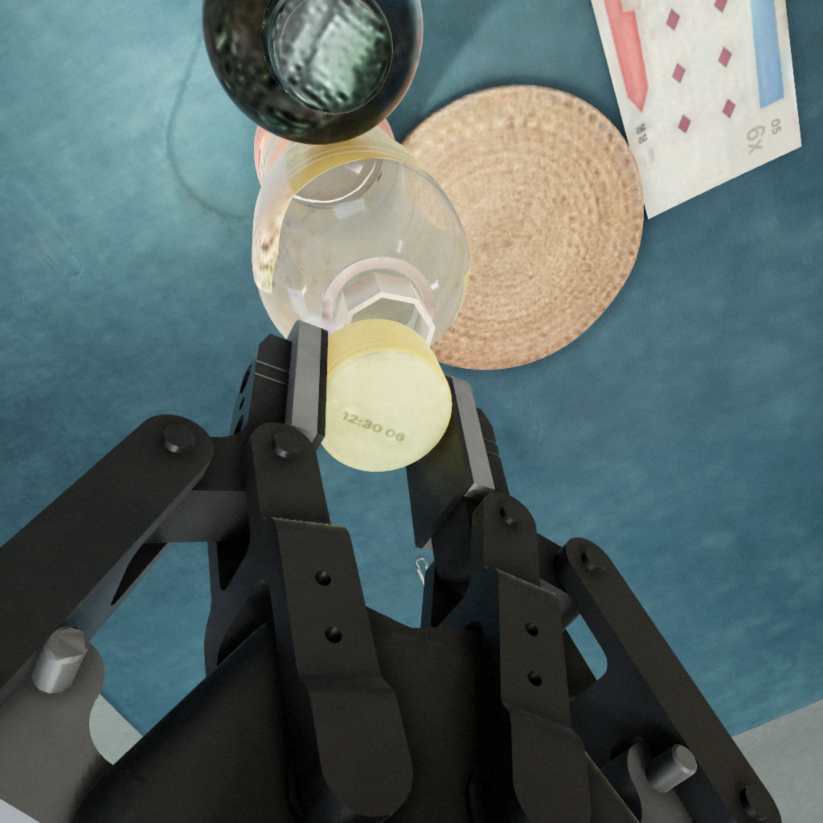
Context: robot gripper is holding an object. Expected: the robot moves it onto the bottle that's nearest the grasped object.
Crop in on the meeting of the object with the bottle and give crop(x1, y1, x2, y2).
crop(240, 210, 490, 460)
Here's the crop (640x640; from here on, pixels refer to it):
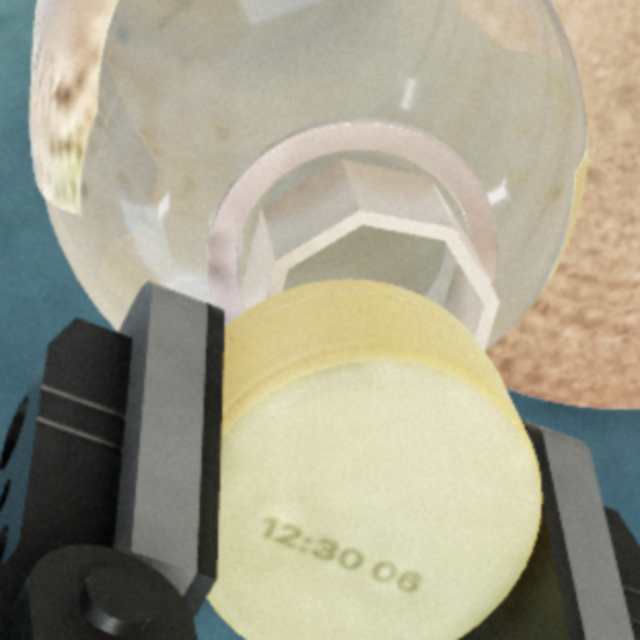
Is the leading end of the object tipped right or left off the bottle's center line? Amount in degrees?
left, 1°
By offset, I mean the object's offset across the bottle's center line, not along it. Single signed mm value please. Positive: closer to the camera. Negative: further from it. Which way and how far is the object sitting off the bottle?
2.3
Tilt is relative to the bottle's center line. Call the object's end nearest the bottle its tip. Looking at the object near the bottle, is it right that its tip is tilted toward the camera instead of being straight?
No
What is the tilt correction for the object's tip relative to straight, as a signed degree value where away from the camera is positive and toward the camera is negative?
-2°
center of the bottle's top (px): (376, 326)
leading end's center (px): (339, 434)
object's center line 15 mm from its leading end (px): (365, 512)
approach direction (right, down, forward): [-0.18, -0.51, 0.84]
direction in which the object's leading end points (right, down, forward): [-0.19, -0.47, 0.86]
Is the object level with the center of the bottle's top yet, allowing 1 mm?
no
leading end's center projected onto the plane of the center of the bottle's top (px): (307, 327)
